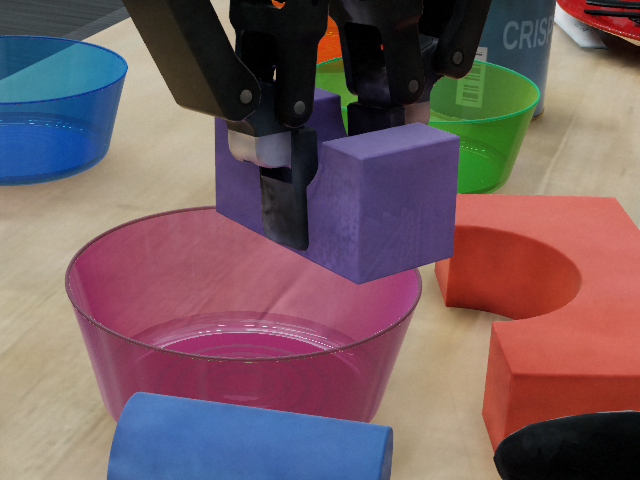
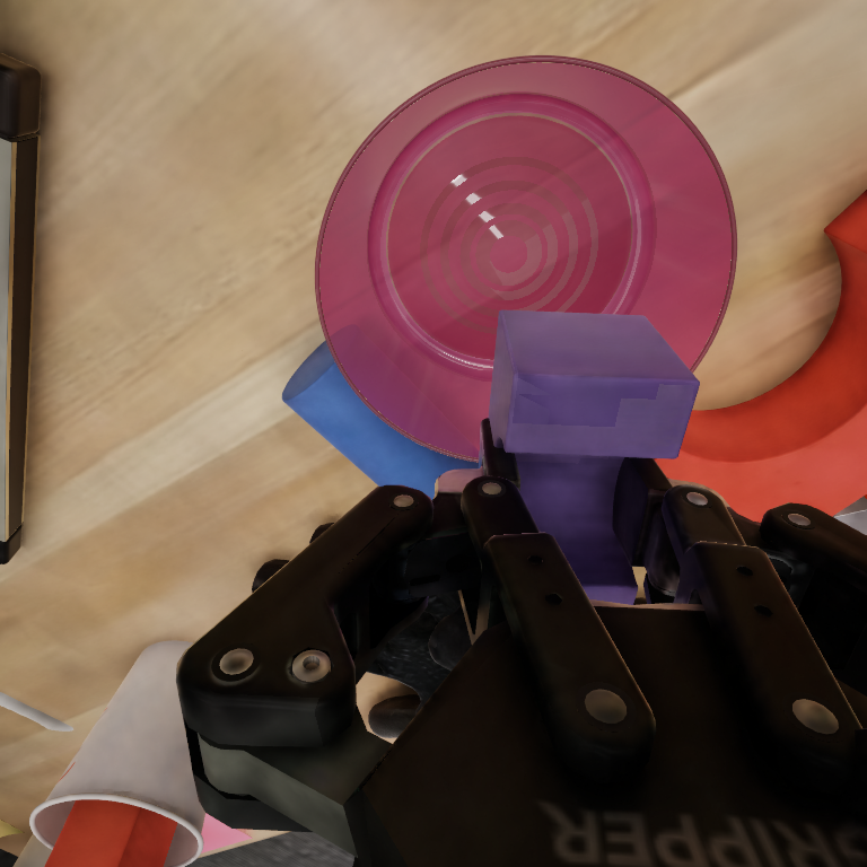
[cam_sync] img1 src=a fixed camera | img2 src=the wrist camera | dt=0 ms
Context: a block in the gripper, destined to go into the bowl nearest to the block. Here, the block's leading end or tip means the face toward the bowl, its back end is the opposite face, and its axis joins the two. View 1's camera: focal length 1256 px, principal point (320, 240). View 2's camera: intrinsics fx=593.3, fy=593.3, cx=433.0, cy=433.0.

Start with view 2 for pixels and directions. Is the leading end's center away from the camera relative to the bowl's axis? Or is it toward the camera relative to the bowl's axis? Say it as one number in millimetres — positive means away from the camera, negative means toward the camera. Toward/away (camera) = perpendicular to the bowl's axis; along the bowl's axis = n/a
33.1
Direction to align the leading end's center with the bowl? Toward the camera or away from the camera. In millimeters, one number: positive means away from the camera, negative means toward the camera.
-33.1
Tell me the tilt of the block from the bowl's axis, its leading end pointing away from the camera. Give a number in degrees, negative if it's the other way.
3
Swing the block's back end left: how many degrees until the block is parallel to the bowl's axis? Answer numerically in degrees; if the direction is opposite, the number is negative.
1
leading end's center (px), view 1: (329, 234)
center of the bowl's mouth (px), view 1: (245, 272)
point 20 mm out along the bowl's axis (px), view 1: (246, 217)
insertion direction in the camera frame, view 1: [-0.04, 0.91, 0.41]
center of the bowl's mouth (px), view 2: (521, 300)
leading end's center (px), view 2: (551, 437)
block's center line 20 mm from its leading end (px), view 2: (563, 478)
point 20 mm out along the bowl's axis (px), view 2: (528, 328)
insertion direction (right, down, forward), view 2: [0.02, -0.56, 0.83]
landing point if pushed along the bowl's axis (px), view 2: (540, 396)
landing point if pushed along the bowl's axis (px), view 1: (325, 301)
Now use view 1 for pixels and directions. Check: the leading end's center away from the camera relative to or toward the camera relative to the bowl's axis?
toward
